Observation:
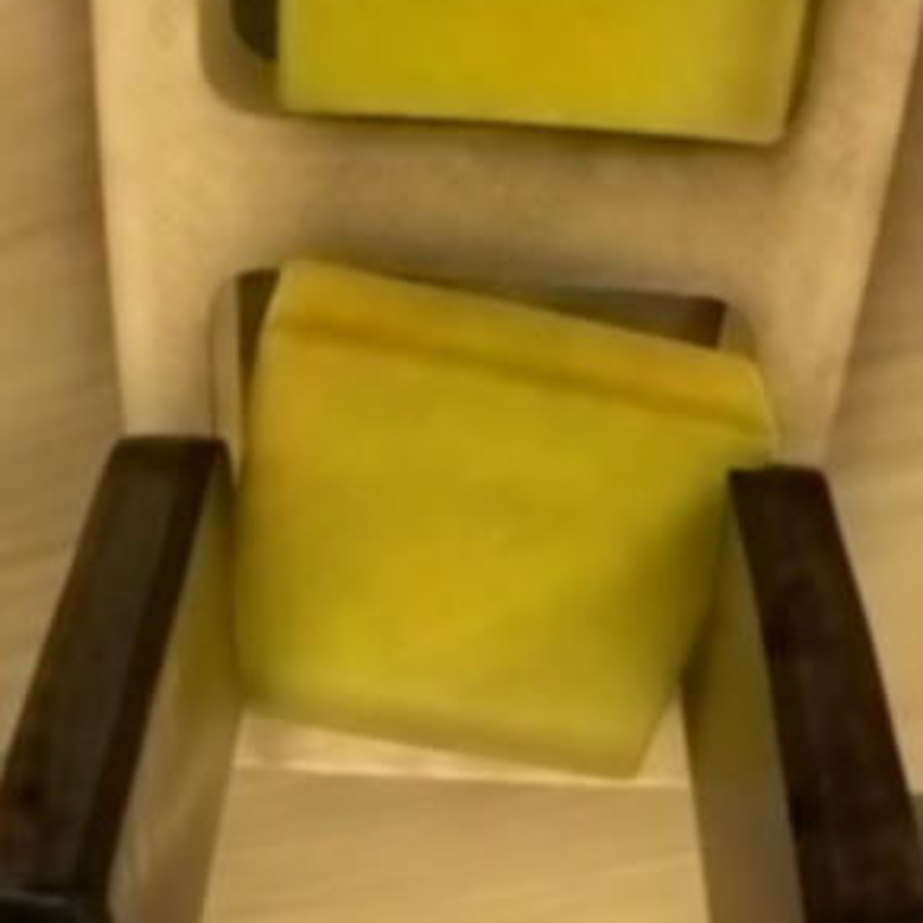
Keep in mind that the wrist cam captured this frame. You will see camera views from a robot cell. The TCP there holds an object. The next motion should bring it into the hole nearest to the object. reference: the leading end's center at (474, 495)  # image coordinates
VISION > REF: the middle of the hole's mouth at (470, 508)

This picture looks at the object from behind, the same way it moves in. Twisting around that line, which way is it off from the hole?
Clockwise.

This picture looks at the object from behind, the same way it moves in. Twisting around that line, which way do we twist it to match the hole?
Counterclockwise.

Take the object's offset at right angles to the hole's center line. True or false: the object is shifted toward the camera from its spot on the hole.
True

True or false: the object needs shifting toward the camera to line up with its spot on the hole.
False

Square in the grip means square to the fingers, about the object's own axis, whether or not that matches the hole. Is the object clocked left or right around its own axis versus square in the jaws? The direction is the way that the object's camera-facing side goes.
right

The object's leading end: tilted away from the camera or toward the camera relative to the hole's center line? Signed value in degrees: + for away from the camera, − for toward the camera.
+1

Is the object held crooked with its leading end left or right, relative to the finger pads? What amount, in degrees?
0°

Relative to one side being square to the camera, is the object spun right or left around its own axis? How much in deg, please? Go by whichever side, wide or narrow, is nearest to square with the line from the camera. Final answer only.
right, 10°

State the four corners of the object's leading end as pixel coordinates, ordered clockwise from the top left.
(287, 250), (758, 355), (626, 693), (229, 618)

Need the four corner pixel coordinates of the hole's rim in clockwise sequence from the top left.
(204, 267), (764, 301), (683, 702), (231, 679)

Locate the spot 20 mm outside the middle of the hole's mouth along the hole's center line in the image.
(464, 686)

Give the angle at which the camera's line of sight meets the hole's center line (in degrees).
36°

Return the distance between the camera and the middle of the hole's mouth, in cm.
10.5 cm

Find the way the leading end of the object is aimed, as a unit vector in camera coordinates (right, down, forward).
[-0.01, -0.60, 0.80]

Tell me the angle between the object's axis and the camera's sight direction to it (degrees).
34°

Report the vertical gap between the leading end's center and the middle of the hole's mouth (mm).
5.0 mm

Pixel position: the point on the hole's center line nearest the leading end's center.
(468, 548)

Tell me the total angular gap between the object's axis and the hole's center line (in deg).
2°
